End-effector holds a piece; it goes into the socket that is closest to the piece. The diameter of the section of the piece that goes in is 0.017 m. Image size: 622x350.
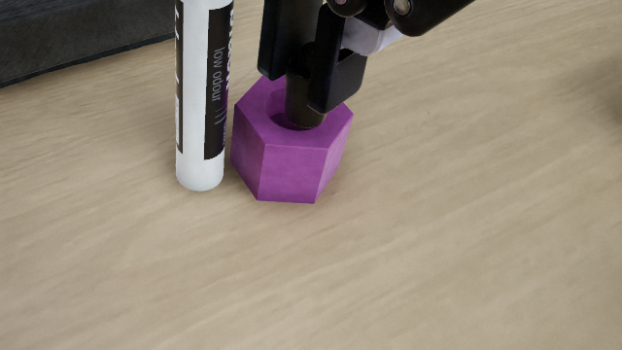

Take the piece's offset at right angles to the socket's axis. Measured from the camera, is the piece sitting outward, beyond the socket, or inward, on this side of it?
Inward
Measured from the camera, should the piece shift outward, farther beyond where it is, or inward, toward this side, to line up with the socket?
Outward
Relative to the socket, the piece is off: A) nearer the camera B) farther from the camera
A
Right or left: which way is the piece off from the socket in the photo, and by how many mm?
Right, 3.7 mm
